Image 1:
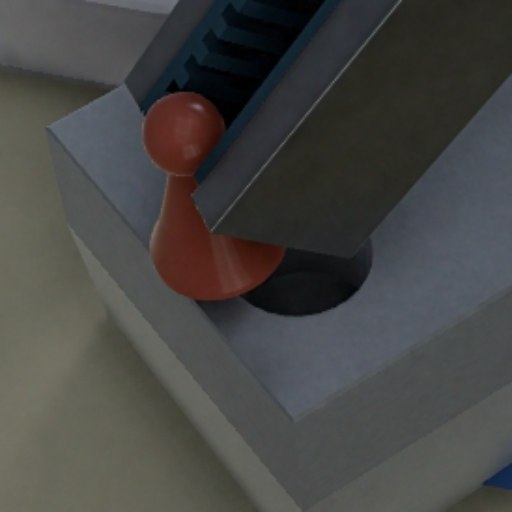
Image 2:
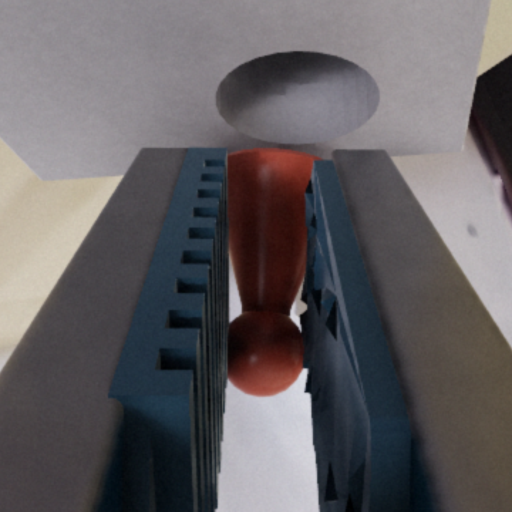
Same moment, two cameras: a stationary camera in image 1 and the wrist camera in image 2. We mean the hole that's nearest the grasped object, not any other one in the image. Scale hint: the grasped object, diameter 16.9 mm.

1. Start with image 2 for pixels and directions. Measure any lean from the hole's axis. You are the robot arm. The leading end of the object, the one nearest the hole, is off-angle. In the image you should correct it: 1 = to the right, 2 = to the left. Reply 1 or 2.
2

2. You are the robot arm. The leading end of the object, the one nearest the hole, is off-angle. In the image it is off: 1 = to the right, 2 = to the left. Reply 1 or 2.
1

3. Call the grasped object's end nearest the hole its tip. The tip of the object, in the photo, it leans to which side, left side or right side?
right

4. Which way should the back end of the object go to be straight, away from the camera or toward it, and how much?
Toward the camera, 5 degrees.

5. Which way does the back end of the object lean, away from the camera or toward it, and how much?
Away from the camera, 5 degrees.

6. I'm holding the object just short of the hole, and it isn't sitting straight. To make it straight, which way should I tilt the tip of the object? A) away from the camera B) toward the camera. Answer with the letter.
A

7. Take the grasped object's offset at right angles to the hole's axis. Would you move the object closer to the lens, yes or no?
Yes

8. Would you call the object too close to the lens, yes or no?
No

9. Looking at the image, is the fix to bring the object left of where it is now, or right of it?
The fix is to bring it right.
